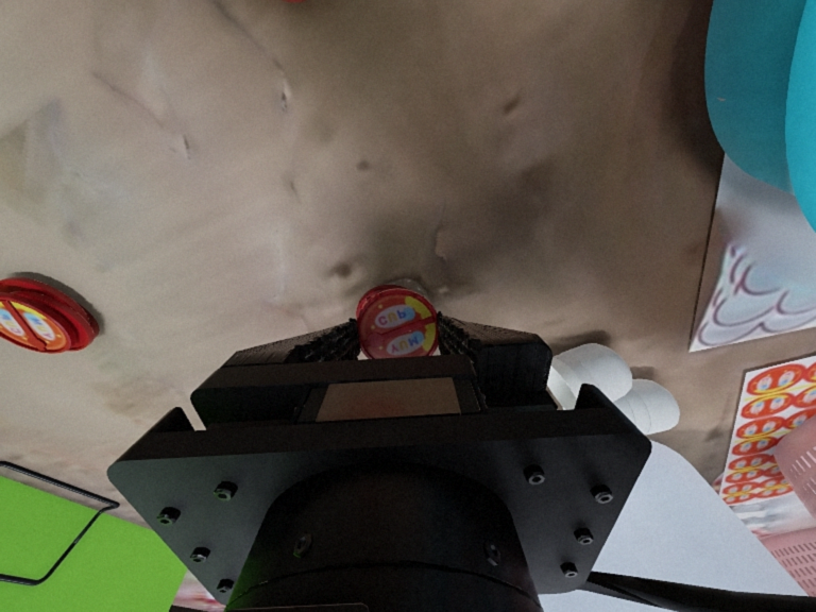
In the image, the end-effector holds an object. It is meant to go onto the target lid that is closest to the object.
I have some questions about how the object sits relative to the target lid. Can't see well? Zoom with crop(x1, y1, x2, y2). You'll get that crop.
crop(300, 240, 470, 410)
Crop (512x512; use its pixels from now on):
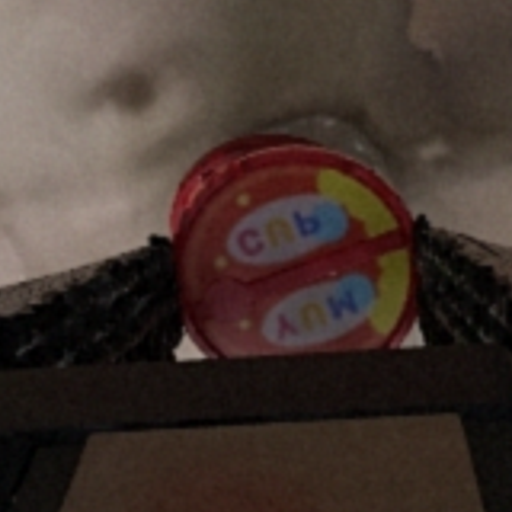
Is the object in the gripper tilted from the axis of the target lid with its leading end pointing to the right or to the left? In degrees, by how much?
2 degrees right
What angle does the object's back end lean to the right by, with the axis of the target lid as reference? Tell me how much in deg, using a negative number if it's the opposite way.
-2
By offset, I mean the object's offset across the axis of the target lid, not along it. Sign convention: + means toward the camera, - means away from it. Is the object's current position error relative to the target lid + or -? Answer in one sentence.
The error is +.
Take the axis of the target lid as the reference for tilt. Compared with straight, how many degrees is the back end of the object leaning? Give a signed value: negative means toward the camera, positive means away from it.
-21°
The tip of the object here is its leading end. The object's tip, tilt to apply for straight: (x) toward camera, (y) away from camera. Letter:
x
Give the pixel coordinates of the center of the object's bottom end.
(298,269)
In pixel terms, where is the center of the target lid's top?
(272,233)
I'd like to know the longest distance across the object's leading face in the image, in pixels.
251
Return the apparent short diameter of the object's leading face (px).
238
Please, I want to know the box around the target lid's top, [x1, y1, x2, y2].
[169, 144, 374, 310]
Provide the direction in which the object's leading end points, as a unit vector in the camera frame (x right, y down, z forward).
[0.00, -0.22, 0.98]
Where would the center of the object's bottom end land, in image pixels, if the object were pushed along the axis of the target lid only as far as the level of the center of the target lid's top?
(300,184)
